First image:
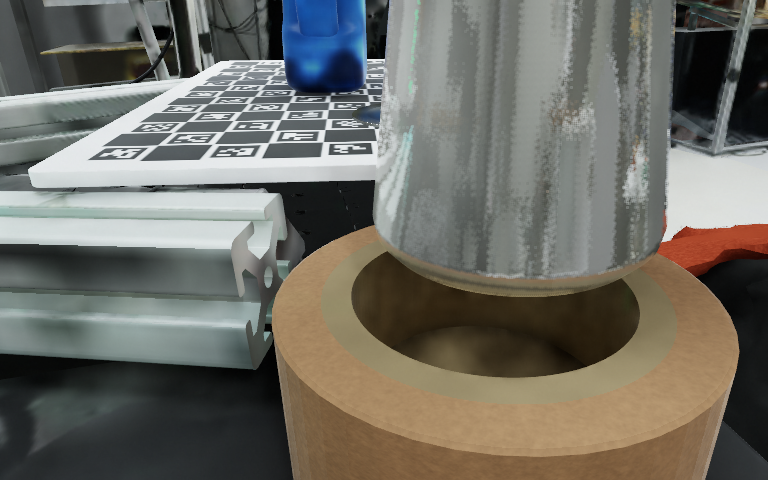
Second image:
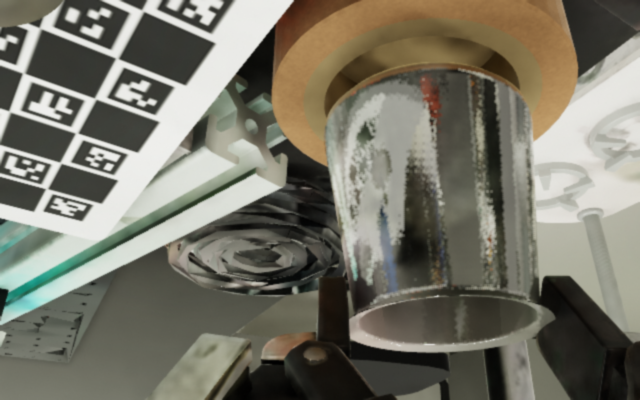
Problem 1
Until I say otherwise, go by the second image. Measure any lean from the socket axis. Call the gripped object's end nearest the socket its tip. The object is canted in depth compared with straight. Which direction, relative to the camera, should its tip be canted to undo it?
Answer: Away from the camera
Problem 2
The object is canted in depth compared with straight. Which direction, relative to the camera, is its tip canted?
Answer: Toward the camera
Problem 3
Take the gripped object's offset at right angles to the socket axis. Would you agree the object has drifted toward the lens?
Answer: Yes
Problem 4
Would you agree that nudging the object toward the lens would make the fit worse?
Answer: Yes
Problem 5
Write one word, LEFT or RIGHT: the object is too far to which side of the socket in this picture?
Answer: RIGHT
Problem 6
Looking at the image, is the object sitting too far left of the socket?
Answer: No
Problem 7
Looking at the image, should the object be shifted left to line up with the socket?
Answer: Yes
